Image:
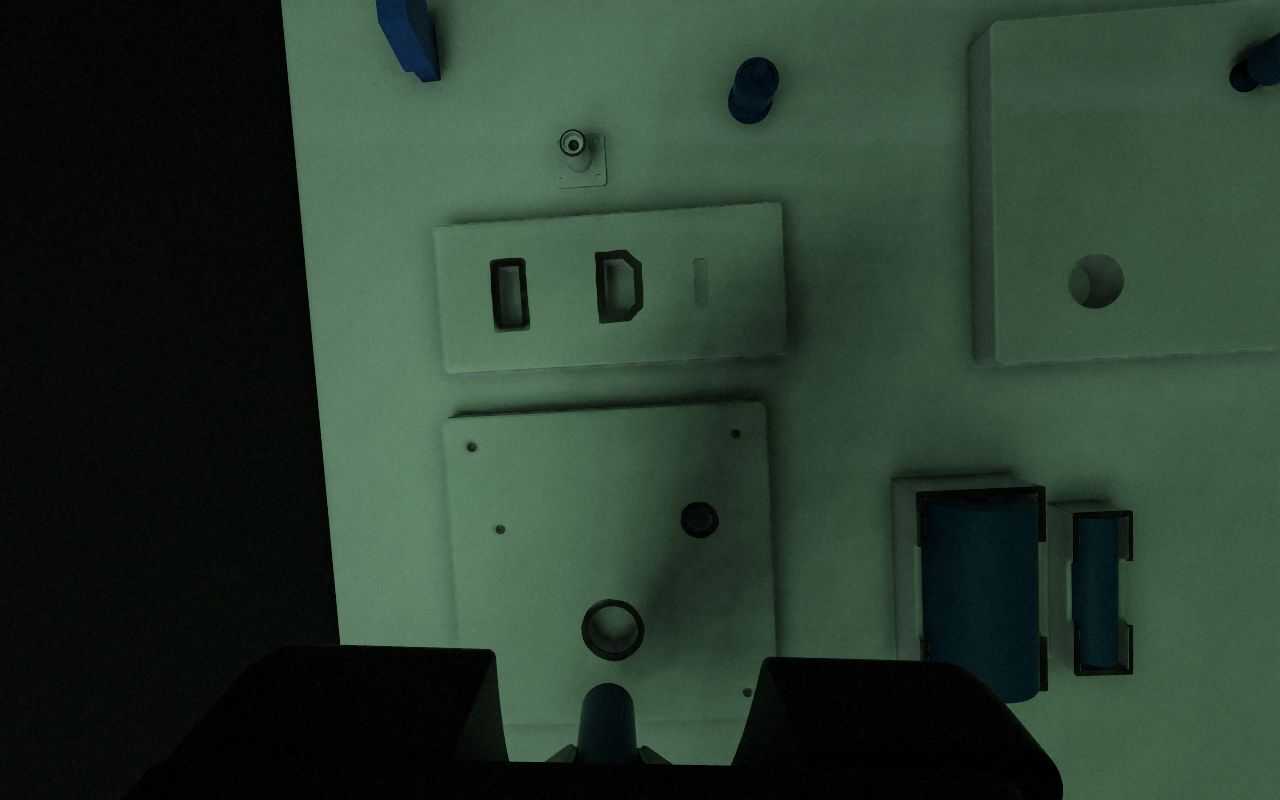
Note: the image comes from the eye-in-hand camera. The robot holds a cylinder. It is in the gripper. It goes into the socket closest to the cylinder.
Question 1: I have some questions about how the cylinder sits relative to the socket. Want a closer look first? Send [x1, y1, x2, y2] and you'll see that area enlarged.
[460, 530, 730, 800]
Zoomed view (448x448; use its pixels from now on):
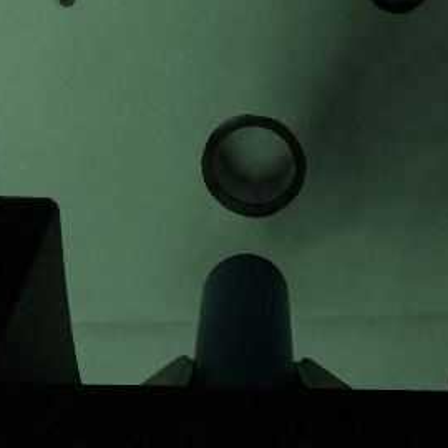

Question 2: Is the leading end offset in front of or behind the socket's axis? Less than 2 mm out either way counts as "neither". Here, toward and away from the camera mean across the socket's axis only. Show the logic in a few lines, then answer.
Leading end at (245, 297), socket at (253, 166)
Gap along the axis ≈ 23.8 mm
Pushed straight in, it lands at (256, 226)
Its miss has a component of 58.0 px away from the viewer
Scale that way ≈ 4.61 px/mm
Offset = 58.0 / 4.61 = 12.6 mm
Answer: Behind

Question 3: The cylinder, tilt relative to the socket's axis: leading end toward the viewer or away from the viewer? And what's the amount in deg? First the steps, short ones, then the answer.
If it were straight, the cylinder would be seen about 34° from end-on
It's seen about 26° from end-on
Its back end leans 34 - 26 = 8° toward the viewer, so its leading end points away from the viewer
Answer: Away, 8 degrees
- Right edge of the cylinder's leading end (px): (288, 304)
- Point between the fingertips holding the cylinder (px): (238, 383)
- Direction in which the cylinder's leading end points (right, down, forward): [-0.05, 0.07, 1.00]
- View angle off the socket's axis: 27 degrees
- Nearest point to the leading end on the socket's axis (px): (241, 229)
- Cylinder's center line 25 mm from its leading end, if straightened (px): (228, 398)
